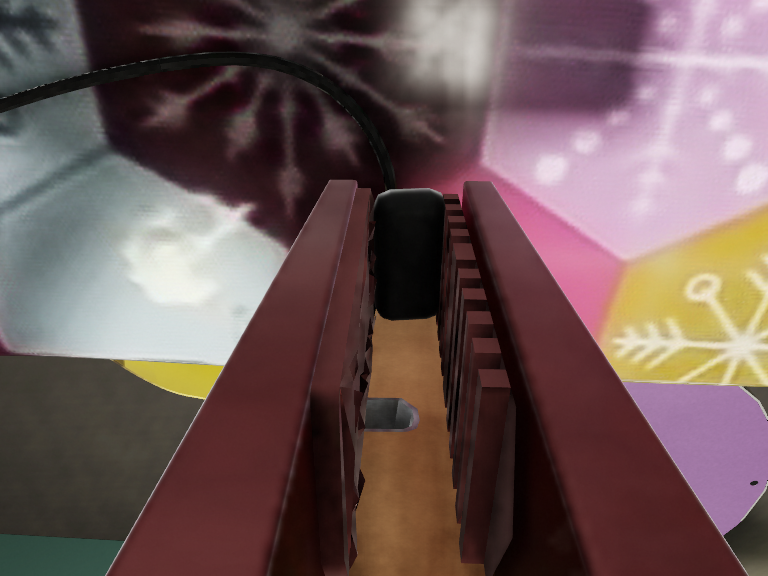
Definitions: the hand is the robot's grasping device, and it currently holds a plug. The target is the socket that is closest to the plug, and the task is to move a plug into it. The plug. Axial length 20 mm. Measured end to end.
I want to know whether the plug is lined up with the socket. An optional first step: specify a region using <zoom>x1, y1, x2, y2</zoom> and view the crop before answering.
<zoom>170, 150, 590, 570</zoom>
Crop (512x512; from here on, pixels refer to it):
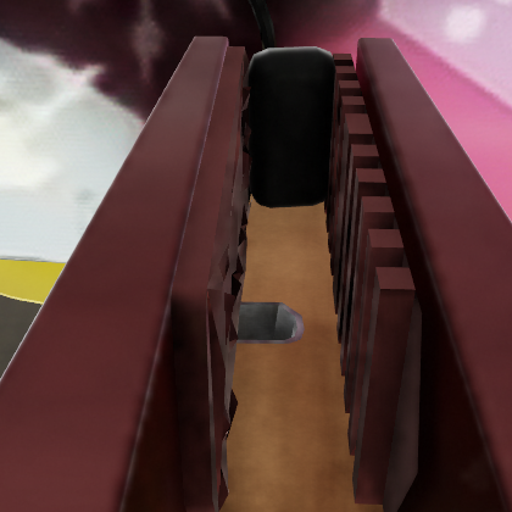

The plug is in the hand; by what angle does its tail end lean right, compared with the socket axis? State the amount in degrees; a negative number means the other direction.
-6

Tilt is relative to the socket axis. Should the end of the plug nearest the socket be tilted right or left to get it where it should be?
left
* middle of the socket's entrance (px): (258, 321)
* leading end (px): (289, 200)
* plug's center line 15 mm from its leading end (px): (292, 90)
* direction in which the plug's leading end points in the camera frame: [0.00, 0.85, 0.52]
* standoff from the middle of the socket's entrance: 21 mm
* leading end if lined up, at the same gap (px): (275, 199)
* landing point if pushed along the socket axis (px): (270, 322)
